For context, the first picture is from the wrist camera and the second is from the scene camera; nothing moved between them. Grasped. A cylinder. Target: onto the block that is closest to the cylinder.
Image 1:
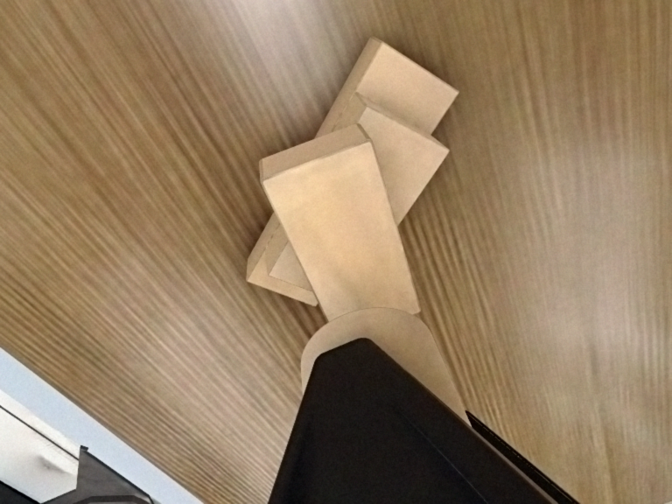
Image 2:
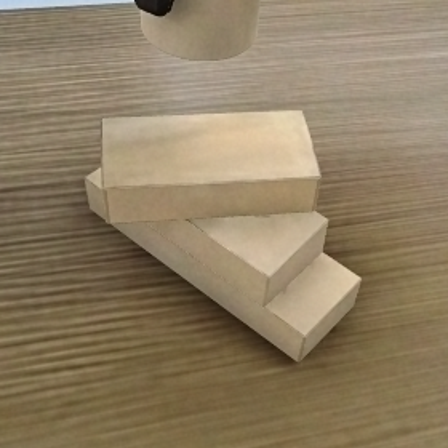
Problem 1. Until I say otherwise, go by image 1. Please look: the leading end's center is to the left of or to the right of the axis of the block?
Left

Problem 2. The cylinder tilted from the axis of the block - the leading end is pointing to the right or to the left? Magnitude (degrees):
Right, 2 degrees

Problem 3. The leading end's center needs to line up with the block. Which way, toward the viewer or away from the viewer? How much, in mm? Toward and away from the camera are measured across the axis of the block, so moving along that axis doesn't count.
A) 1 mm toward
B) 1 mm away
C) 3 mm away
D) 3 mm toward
D

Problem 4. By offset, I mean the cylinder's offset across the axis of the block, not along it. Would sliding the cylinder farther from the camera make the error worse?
Yes
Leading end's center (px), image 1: (367, 357)
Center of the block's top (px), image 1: (351, 254)
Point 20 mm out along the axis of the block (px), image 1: (366, 297)
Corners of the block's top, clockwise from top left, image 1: (259, 178), (373, 136), (421, 312), (334, 343)
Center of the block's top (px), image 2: (210, 146)
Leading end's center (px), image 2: (199, 28)
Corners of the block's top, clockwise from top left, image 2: (100, 114), (304, 109), (323, 178), (101, 188)
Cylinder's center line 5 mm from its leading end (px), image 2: (200, 9)
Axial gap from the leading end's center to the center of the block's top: 36 mm
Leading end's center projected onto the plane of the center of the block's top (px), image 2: (198, 136)
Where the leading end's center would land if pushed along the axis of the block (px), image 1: (340, 267)

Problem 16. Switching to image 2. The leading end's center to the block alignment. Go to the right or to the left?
Right

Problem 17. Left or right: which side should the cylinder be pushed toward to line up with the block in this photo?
right
